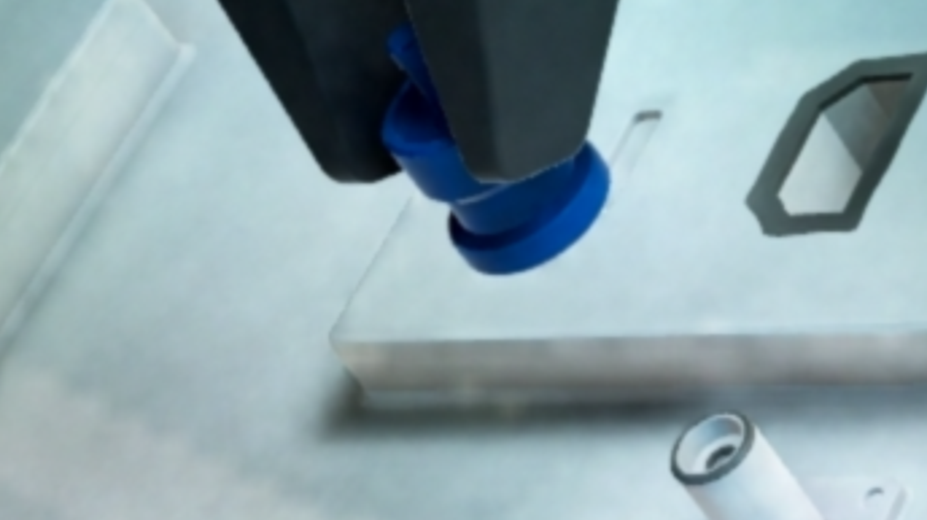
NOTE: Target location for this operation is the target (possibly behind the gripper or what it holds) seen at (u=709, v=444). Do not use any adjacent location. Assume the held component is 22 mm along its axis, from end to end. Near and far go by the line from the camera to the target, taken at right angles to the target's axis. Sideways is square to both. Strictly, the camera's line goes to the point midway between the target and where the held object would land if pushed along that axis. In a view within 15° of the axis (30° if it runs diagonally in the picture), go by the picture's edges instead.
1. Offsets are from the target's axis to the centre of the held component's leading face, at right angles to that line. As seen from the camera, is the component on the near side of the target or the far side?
far
